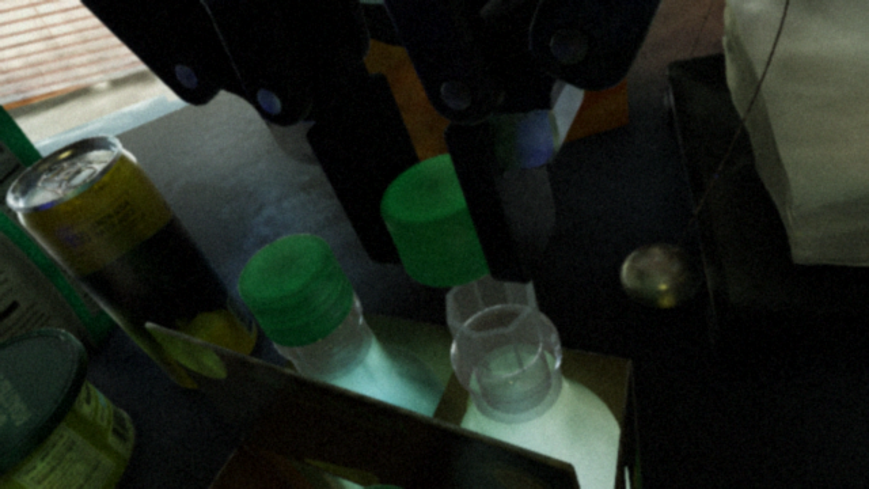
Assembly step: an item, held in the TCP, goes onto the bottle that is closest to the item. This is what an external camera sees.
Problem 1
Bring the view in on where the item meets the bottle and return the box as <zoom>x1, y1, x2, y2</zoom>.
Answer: <zoom>330, 110, 580, 360</zoom>
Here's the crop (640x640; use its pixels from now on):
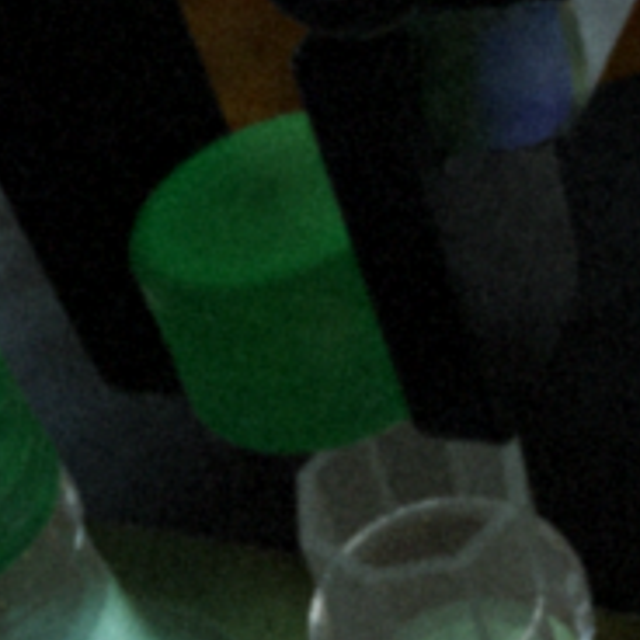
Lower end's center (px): (335, 359)
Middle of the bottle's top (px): (407, 485)
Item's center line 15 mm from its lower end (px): (282, 222)
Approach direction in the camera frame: [0.26, 0.71, 0.65]
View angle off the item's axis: 51 degrees
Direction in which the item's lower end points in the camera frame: [0.31, 0.73, 0.61]
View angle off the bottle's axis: 43 degrees
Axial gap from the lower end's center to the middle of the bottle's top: 6 mm
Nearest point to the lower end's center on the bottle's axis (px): (392, 438)
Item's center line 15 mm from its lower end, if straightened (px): (290, 226)
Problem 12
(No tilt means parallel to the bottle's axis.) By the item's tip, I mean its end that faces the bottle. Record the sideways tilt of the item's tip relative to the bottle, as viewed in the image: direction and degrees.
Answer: Right, 2°
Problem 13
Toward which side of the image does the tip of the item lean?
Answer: Right
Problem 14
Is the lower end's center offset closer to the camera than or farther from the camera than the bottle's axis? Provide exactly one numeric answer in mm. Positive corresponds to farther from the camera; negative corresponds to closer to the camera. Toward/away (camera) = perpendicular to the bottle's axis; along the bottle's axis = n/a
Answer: +11
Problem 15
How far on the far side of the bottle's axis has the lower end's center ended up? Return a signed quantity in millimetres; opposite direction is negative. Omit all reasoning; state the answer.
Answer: +11
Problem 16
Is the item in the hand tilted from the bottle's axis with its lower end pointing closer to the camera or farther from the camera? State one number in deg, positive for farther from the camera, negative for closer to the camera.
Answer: -3
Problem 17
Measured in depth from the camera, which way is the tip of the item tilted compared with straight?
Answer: Toward the camera
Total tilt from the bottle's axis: 4 degrees
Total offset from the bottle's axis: 11 mm
